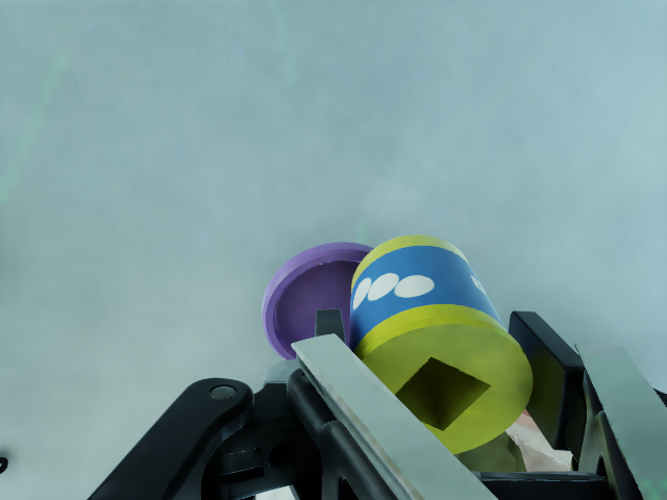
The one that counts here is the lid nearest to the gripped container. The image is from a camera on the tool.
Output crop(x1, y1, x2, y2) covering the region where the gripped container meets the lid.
crop(180, 70, 590, 480)
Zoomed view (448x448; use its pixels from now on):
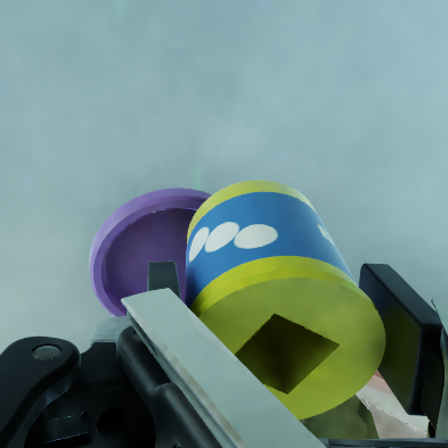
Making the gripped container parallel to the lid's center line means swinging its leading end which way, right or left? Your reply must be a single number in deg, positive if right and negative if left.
-6
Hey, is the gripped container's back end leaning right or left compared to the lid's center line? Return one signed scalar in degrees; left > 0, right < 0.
6
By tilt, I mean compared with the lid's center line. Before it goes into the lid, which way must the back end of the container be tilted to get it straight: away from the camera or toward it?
The back end must be tilted 2° toward the camera.
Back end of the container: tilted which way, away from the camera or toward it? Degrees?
Away from the camera, 2°
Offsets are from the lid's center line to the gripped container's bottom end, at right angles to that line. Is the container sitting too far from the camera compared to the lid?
No
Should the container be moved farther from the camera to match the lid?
Yes
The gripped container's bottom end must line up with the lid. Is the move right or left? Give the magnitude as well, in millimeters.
26.0 mm left
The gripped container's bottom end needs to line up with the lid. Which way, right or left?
left
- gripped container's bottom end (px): (251, 232)
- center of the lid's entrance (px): (173, 269)
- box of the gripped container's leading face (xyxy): [187, 177, 317, 282]
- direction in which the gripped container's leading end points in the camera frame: [-0.03, -0.54, 0.84]
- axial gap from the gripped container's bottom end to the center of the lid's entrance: 7.7 mm
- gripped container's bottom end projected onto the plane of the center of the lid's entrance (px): (245, 219)
